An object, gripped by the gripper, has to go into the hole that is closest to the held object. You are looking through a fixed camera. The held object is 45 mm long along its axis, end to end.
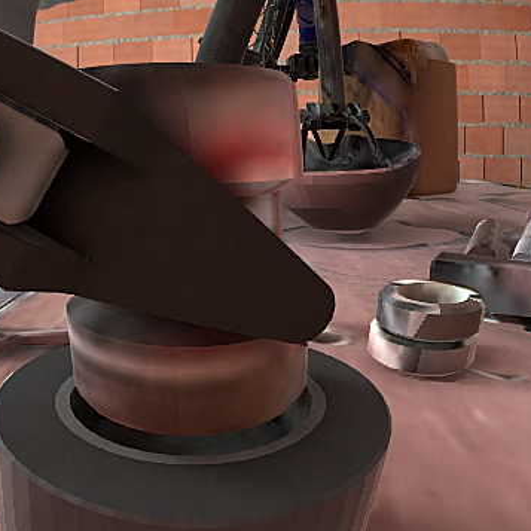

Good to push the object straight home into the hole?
Yes. It's lined up and straight, so guide it straight in.
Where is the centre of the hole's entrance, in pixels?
(192, 395)
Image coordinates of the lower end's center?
(191, 382)
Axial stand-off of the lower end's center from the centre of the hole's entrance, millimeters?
2.2 mm
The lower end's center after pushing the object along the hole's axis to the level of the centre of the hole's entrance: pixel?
(190, 394)
